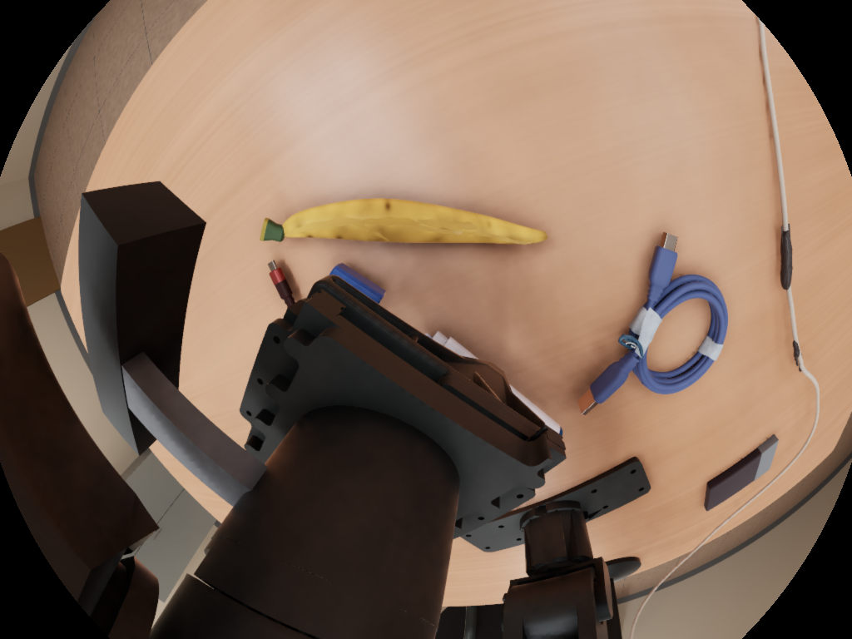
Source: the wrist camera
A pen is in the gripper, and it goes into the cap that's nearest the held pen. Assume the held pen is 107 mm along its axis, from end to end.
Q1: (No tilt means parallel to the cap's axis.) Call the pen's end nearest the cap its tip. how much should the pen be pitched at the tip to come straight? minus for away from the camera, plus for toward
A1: +8°
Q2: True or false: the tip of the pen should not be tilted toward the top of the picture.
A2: True
